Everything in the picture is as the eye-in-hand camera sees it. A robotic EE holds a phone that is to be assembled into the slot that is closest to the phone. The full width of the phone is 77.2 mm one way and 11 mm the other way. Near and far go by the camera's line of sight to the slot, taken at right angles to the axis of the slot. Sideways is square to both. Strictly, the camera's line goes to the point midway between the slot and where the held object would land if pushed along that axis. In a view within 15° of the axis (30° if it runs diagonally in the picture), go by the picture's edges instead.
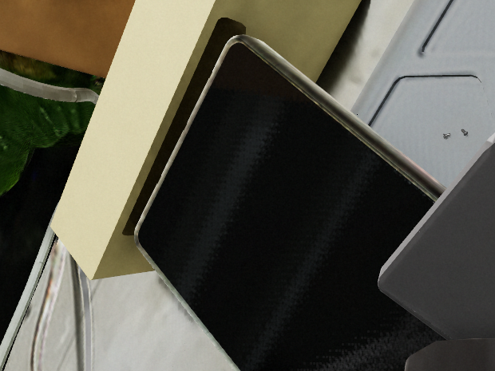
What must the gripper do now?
It's lined up and straight, so guide it straight in.
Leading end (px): (187, 143)
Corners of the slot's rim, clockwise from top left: (220, 14), (249, 26), (150, 234), (120, 236)
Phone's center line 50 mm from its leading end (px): (289, 248)
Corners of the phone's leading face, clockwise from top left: (228, 31), (252, 40), (154, 232), (129, 234)
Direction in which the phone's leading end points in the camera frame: [-0.64, -0.64, 0.43]
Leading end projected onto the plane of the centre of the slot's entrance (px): (181, 137)
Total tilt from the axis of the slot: 1 deg
